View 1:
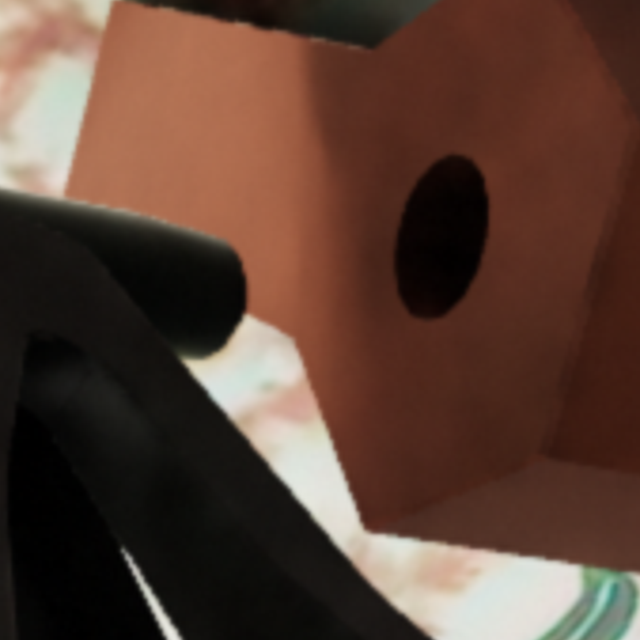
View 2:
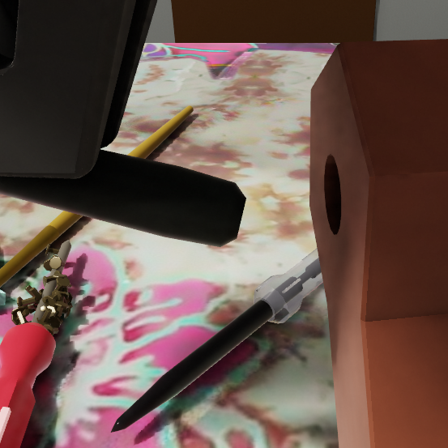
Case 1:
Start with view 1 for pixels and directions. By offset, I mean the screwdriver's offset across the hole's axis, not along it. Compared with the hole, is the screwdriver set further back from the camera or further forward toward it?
Further back
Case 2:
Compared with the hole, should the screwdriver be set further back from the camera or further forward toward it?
Further forward
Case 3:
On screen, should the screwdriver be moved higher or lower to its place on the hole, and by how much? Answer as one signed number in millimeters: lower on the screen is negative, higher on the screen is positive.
+8.4 mm
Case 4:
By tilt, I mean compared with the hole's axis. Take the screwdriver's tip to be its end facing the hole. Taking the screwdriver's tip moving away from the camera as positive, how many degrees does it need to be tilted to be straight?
-18°
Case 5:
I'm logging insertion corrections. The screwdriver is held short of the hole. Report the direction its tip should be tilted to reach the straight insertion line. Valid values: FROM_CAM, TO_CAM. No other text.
TO_CAM
